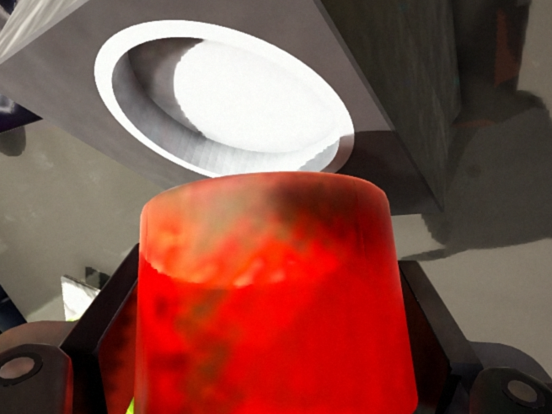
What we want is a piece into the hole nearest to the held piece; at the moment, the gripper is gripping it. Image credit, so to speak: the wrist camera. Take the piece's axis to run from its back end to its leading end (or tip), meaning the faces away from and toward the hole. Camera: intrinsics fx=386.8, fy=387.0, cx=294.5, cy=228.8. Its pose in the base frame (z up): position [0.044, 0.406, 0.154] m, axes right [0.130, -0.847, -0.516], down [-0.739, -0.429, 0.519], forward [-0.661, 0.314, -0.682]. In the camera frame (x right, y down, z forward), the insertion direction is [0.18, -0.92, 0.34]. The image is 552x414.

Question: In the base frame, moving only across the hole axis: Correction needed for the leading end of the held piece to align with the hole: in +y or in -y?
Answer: +y

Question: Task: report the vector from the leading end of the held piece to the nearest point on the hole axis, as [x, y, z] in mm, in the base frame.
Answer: [-2.0, 13.3, 4.6]

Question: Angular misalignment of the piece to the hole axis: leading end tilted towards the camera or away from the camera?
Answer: towards

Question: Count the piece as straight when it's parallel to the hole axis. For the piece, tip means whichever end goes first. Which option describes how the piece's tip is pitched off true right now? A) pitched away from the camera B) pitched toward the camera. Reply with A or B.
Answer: B

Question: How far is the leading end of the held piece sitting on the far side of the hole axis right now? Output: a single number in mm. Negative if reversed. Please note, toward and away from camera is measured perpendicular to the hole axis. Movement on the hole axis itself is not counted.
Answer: -4.9

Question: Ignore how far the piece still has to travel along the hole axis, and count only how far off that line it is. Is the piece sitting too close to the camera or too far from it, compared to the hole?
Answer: Too close

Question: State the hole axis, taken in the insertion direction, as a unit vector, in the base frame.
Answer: [0.48, 0.35, -0.80]

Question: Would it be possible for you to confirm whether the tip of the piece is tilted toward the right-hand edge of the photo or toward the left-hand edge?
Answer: It is tilted toward the left-hand edge.

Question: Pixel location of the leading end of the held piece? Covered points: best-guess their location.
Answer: [266, 204]

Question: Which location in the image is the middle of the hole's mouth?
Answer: [228, 128]

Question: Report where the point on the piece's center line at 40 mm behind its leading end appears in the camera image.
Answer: [278, 388]

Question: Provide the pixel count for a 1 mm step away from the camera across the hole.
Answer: 2.2

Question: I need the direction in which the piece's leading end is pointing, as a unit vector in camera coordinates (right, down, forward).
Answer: [-0.08, -0.98, 0.16]

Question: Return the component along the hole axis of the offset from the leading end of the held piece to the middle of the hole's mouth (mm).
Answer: 19.6 mm

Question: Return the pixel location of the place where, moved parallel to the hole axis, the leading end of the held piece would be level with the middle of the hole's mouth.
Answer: [283, 133]

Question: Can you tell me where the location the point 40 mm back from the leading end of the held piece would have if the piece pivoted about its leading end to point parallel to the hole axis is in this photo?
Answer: [224, 390]
